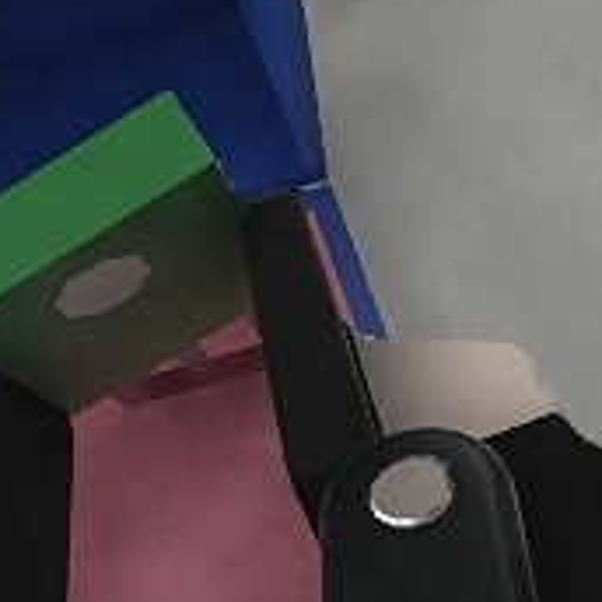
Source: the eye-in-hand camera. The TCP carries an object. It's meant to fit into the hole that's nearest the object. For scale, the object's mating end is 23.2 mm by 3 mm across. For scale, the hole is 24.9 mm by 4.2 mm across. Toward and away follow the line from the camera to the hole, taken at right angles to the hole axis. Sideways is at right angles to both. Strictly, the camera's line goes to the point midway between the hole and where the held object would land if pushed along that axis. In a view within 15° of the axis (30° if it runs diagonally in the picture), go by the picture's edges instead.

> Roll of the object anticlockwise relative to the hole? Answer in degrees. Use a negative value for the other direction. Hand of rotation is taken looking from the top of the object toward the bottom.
13.3
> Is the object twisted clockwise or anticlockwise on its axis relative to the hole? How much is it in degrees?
Anticlockwise, 13.3°
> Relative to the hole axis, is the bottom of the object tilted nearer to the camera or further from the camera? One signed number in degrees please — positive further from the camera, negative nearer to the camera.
3.7
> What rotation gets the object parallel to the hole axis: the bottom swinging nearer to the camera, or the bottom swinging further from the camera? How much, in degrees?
Nearer, 3.7°
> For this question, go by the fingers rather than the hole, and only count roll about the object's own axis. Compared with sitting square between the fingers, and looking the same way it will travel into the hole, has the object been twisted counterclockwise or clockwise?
counterclockwise
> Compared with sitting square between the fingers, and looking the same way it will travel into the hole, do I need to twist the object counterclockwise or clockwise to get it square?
clockwise
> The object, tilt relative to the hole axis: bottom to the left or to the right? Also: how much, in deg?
Right, 8.4°
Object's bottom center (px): (205, 365)
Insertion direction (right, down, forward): [0.17, 0.56, 0.81]
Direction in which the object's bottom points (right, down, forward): [0.28, 0.45, 0.85]
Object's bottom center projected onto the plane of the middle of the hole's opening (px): (208, 372)
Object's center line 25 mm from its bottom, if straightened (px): (173, 287)
